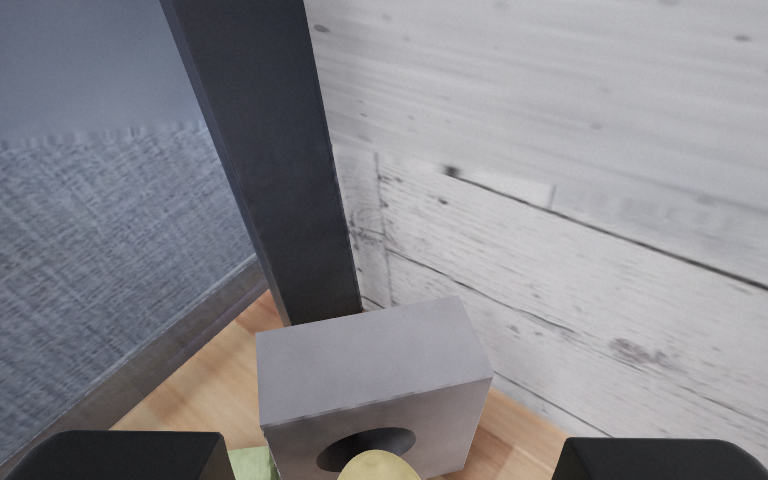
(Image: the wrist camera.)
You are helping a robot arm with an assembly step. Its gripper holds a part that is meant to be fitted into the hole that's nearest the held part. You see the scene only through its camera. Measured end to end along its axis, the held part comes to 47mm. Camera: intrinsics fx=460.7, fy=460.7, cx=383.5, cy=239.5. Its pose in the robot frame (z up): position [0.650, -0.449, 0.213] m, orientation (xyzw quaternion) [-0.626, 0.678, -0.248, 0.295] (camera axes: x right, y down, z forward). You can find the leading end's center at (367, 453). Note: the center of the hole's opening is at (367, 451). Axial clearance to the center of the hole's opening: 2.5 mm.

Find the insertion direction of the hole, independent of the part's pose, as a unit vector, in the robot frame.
[0.98, 0.19, 0.00]

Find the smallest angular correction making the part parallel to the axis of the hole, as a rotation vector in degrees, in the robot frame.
[1, -3, -1]

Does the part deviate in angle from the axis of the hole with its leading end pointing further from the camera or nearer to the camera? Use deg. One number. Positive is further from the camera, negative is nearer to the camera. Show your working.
If it were straight, the part would be seen about 69° from end-on
It's seen about 66° from end-on
Its back end leans 69 - 66 = 3° nearer to the camera, so its leading end points further from the camera
Answer: 3

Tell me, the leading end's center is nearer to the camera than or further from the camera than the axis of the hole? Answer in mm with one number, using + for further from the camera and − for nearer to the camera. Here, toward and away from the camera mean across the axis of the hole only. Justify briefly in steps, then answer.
Leading end at (367, 453), hole at (367, 451)
Gap along the axis ≈ 2.5 mm
Pushed straight in, it lands at (366, 446)
Its miss has a component of 4.6 px nearer to the camera
Scale that way ≈ 1.16 px/mm
Offset = 4.6 / 1.16 = 4.0 mm
Answer: -4.0

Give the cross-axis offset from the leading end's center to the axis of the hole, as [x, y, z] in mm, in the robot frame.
[0.0, 0.1, -4.0]

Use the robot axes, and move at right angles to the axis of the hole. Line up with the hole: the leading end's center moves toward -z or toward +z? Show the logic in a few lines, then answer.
Move to the right ≈ 0.0 mm, along [0.19, -0.98, -0.03]
Move further from the camera ≈ 4.0 mm, along [-0.01, 0.03, -1.00]
z: 0.0 × -0.03 + 4.0 × -1.0 = -4.0 mm
Answer: -z
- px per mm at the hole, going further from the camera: 1.1
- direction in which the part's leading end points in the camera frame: [-0.24, -0.63, 0.74]
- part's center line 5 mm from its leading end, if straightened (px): (370, 468)
